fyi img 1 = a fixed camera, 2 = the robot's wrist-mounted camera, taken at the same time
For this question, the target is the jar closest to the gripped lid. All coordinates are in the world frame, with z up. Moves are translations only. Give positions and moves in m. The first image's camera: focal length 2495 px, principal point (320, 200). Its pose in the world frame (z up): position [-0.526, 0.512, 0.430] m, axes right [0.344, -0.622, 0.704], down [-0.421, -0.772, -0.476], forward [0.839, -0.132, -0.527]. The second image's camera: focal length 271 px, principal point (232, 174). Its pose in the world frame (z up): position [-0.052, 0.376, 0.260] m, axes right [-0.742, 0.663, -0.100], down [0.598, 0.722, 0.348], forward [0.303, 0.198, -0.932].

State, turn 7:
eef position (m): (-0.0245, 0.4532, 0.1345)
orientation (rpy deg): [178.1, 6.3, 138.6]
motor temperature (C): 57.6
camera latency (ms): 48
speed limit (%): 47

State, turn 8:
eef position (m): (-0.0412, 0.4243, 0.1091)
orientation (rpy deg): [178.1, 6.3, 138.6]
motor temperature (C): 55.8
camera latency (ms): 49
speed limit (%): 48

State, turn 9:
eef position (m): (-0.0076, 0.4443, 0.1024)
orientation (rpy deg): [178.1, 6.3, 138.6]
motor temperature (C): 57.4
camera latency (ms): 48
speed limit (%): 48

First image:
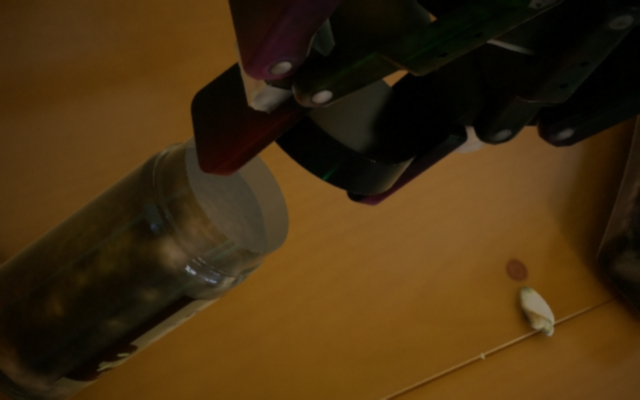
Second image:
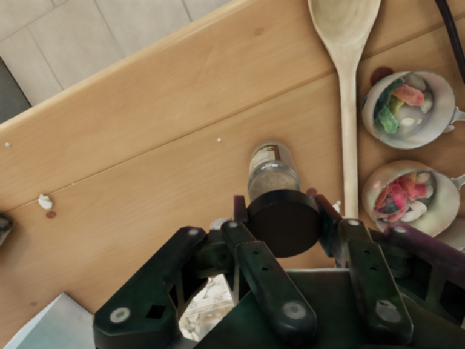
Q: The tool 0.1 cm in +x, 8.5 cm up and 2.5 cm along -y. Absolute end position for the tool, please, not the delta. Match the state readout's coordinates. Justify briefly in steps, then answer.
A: Now at (-0.0076, 0.4443, 0.1024)
Move by (0.0010, -0.0250, 0.0850)
x: -0.0076 + 0.0010 = -0.0066
y: 0.4443 - 0.0250 = 0.4193
z: 0.1024 + 0.0850 = 0.1874
=> (-0.0066, 0.4193, 0.1874)
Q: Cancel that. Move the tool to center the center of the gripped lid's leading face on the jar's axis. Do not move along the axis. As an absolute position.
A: (-0.0058, 0.4437, 0.1024)
